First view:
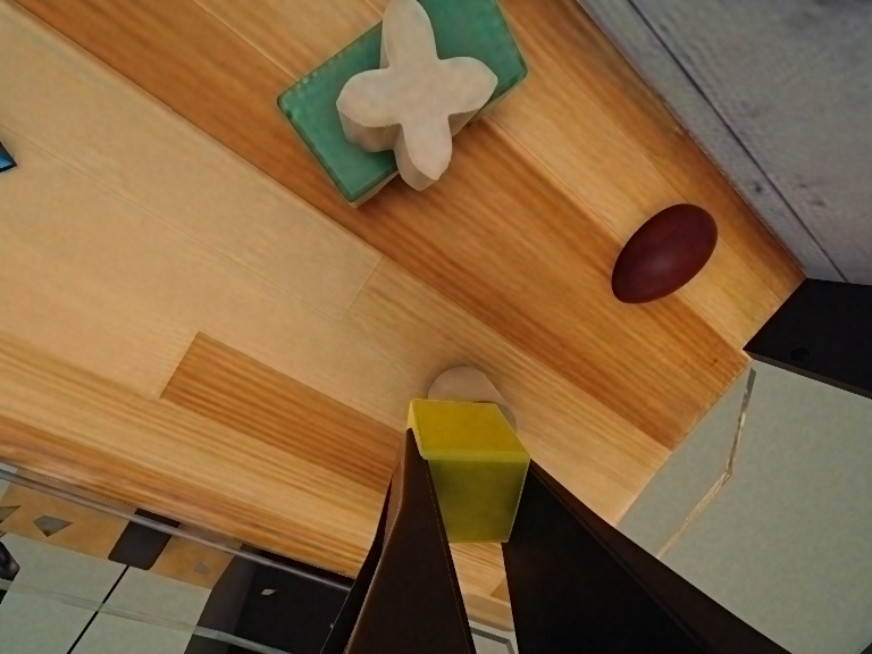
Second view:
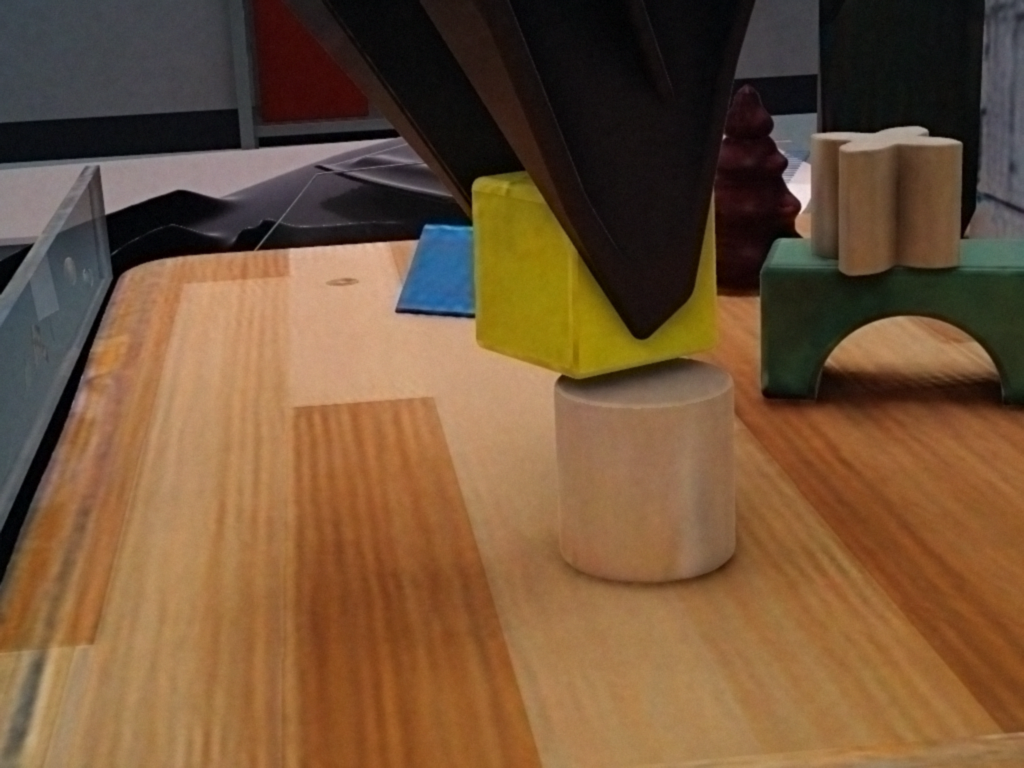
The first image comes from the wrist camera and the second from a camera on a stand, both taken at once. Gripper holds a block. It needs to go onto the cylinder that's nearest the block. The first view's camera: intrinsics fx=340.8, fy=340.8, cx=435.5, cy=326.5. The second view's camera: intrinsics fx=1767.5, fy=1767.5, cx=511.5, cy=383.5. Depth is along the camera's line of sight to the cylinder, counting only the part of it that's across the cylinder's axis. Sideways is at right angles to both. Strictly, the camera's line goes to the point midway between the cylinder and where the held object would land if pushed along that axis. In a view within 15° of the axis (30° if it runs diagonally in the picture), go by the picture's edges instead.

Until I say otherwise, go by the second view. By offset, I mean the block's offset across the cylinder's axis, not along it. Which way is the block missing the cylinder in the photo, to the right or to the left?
It's missing it to the left.
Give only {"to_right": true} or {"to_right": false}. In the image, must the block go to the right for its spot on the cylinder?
{"to_right": true}
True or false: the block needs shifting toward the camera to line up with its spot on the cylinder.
True
